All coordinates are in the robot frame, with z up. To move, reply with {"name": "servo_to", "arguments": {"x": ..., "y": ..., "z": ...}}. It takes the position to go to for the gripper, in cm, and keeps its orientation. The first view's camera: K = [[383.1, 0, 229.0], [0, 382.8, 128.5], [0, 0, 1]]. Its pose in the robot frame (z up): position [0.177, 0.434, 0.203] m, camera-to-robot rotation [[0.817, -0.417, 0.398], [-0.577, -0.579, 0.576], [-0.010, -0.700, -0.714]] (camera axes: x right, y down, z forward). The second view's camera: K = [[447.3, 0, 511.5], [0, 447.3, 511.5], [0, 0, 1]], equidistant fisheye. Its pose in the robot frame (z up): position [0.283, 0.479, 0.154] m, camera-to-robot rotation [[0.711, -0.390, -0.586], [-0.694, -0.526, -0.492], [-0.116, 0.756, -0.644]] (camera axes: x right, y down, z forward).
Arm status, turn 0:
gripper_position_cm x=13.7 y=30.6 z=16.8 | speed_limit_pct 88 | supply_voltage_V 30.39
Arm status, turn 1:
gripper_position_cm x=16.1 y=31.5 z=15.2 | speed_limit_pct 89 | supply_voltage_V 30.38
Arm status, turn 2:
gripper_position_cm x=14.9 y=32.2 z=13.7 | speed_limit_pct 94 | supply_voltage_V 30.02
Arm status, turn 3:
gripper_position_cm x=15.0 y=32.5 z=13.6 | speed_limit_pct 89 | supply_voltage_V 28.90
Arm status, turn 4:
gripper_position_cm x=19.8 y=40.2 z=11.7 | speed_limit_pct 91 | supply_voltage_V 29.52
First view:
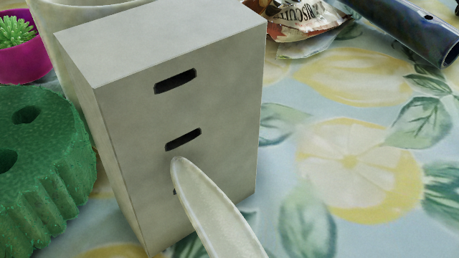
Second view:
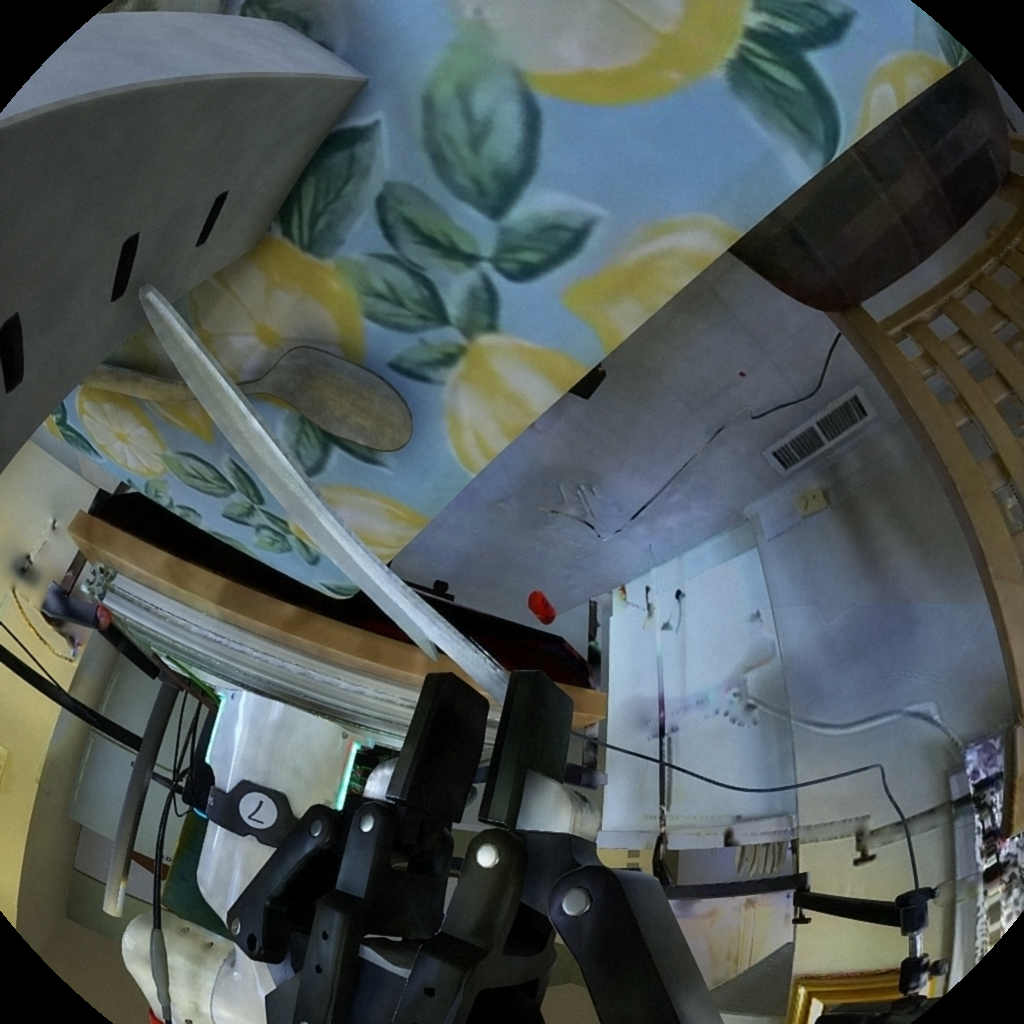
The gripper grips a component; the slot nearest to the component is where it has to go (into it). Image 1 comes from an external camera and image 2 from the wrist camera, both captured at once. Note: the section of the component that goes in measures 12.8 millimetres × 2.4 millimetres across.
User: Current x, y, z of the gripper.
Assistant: x=19.8 y=40.2 z=11.7
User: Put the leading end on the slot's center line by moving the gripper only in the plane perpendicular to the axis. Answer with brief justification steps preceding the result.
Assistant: Now at x=19.8 y=40.2 z=11.7
Move by x=0.6 y=0.0 z=0.4
x: 19.8 + 0.6 = 20.4
y: 40.2 + 0.0 = 40.2
z: 11.7 + 0.4 = 12.1
Final answer: {"name": "servo_to", "arguments": {"x": 20.4, "y": 40.2, "z": 12.1}}
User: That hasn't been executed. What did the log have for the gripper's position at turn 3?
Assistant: x=15.0 y=32.5 z=13.6
